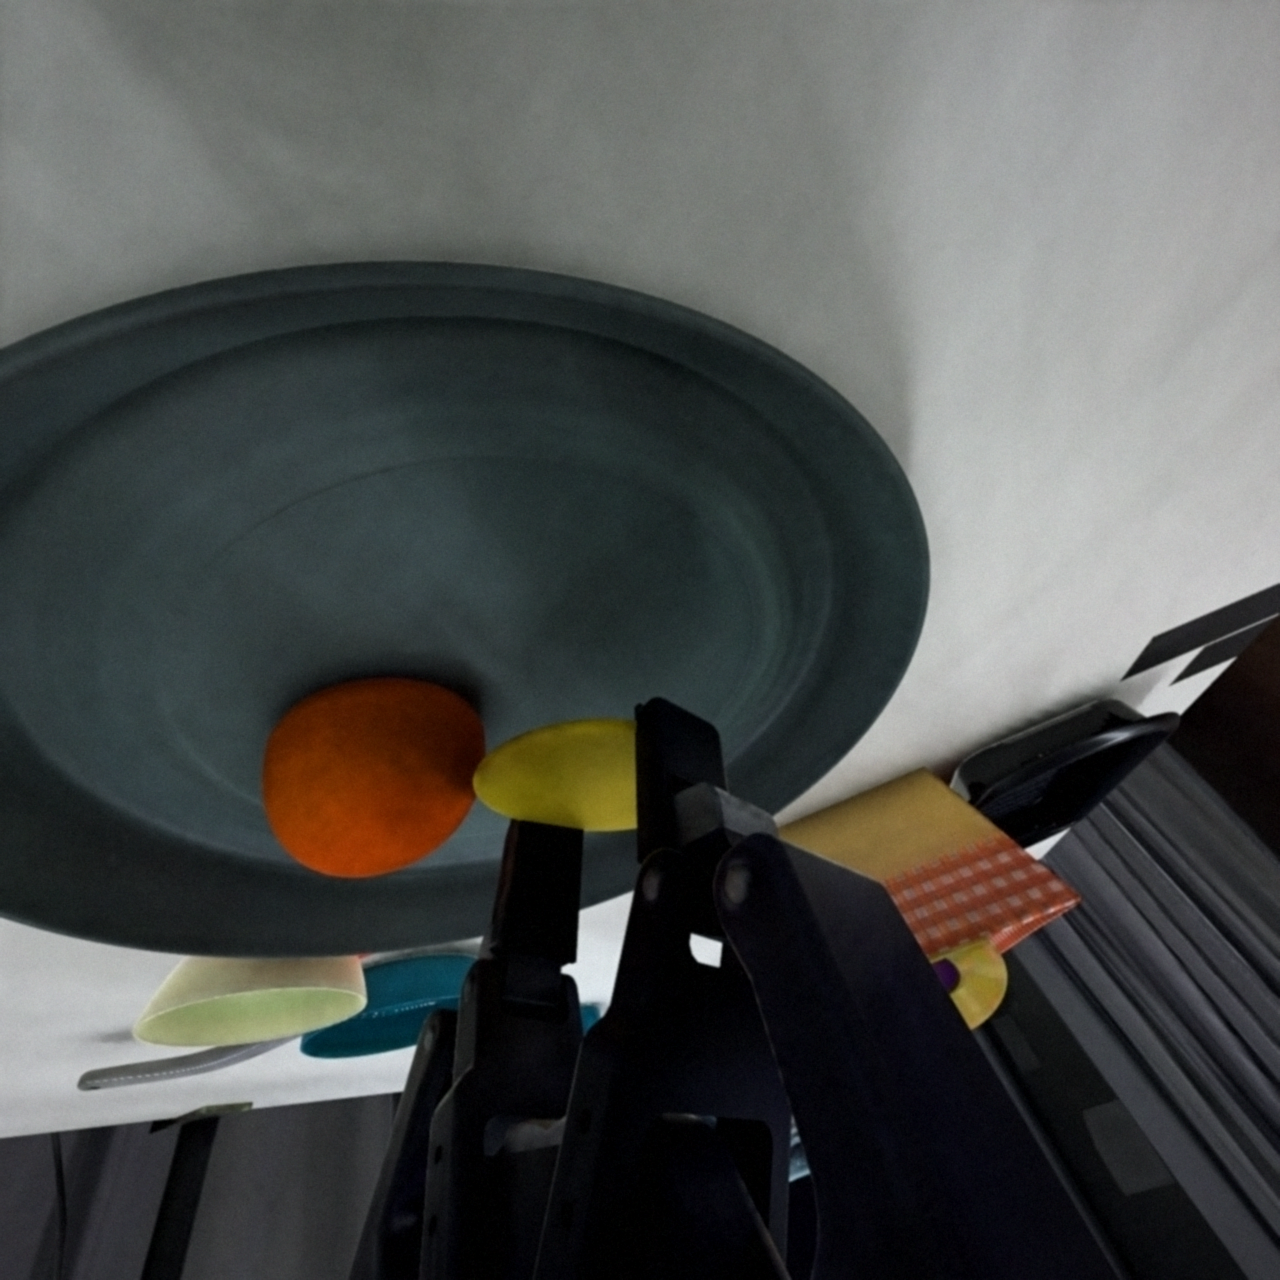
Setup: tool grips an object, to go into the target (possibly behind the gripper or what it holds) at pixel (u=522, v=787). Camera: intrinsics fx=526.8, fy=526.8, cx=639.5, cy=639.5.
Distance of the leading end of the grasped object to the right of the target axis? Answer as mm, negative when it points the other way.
23.7
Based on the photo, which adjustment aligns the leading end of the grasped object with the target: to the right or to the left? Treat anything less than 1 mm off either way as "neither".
left
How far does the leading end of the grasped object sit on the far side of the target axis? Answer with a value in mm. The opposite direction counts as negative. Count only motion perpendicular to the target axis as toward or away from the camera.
-11.8
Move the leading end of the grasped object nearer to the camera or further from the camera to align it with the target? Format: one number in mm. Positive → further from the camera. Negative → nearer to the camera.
11.8
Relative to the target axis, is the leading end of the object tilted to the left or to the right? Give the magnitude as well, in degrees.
9° right
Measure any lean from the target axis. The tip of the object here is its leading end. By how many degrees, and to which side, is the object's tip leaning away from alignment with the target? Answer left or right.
9 degrees, right
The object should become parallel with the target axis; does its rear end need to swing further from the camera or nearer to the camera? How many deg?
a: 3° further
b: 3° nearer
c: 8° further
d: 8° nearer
b
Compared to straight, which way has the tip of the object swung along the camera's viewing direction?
Toward the camera
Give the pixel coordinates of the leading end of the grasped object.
[608, 776]
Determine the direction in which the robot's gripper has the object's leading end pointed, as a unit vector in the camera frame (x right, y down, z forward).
[-0.12, -0.76, 0.63]
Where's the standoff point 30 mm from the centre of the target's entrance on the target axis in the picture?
[538, 893]
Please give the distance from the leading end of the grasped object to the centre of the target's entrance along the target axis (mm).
9.9
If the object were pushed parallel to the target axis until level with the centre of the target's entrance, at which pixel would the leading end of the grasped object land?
[600, 745]
